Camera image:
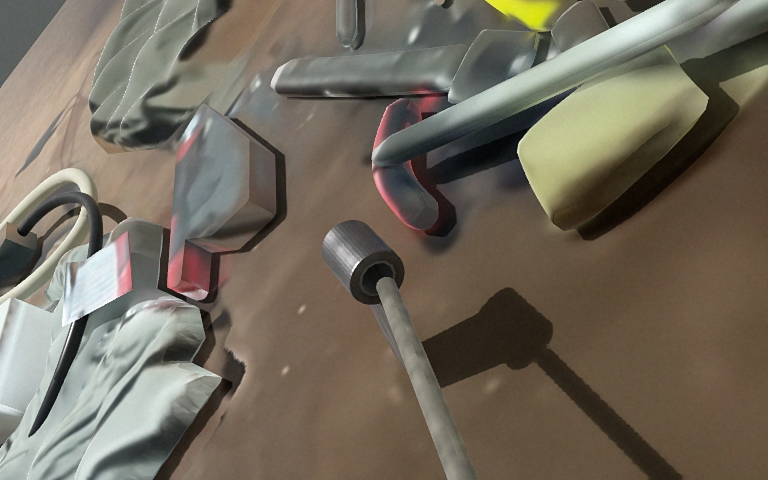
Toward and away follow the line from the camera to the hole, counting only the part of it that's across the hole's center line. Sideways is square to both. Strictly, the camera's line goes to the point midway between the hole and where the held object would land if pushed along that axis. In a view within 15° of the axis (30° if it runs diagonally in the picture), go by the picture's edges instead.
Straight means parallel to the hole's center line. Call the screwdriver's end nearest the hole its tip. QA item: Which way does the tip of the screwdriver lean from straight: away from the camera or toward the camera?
The tip leans 14.4° away from the camera.

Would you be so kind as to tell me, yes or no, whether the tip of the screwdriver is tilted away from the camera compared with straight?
Yes

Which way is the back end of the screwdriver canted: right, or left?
It's canted left.

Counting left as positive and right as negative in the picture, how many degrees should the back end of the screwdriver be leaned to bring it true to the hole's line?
-8.7°
